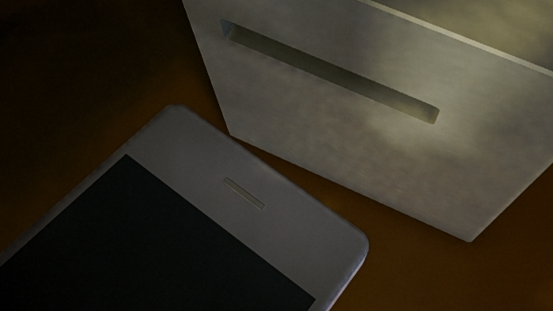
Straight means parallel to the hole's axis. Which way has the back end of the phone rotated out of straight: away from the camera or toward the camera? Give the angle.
Toward the camera, 7°
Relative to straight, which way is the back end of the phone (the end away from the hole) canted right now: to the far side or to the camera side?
Camera side
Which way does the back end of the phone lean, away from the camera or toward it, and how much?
Toward the camera, 7 degrees.
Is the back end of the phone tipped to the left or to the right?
left
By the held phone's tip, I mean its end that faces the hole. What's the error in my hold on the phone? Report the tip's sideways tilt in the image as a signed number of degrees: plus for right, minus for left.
14°
